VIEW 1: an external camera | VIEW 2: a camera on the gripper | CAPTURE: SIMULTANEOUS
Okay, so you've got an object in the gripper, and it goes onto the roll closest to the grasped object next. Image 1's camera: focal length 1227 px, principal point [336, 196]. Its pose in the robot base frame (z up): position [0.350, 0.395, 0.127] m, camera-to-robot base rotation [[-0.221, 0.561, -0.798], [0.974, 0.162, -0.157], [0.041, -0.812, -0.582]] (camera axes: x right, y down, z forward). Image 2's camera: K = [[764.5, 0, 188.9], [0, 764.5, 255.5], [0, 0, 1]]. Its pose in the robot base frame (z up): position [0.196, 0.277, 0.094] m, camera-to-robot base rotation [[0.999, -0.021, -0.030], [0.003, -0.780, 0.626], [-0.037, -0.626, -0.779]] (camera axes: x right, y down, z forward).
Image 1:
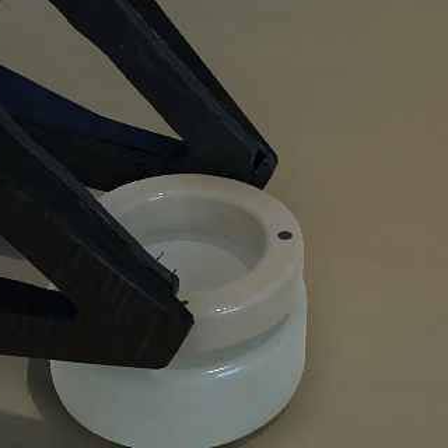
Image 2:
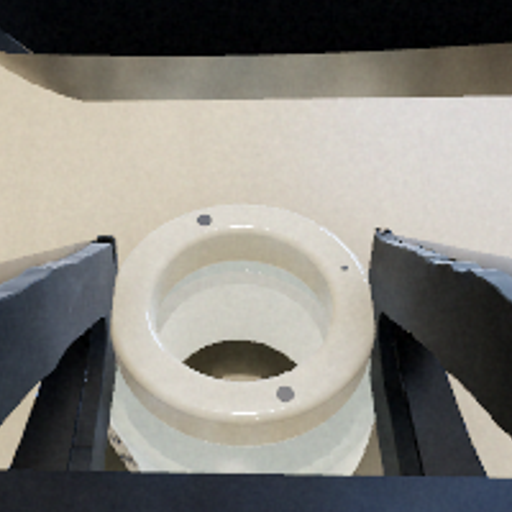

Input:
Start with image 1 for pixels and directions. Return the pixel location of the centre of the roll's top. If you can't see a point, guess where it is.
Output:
[176, 288]
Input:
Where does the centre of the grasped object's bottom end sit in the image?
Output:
[186, 277]
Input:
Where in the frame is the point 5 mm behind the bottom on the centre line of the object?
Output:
[185, 253]
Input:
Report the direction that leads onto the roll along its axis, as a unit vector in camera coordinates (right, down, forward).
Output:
[-0.04, 0.81, 0.58]
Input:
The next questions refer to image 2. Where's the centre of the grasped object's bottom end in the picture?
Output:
[240, 330]
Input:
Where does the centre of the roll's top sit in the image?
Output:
[240, 350]
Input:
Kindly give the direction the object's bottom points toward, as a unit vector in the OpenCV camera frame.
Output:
[0.05, 0.63, 0.78]
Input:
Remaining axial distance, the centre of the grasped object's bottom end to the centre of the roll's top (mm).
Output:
3 mm
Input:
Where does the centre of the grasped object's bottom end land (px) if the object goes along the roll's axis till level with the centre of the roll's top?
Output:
[240, 340]
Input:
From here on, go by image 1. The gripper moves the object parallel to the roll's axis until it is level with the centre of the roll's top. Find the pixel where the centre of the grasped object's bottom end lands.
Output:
[186, 290]
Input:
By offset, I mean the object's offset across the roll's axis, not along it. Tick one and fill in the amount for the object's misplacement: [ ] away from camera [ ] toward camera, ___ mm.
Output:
Toward camera, 1 mm
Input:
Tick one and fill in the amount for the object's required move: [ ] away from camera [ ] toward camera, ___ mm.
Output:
Away from camera, 1 mm
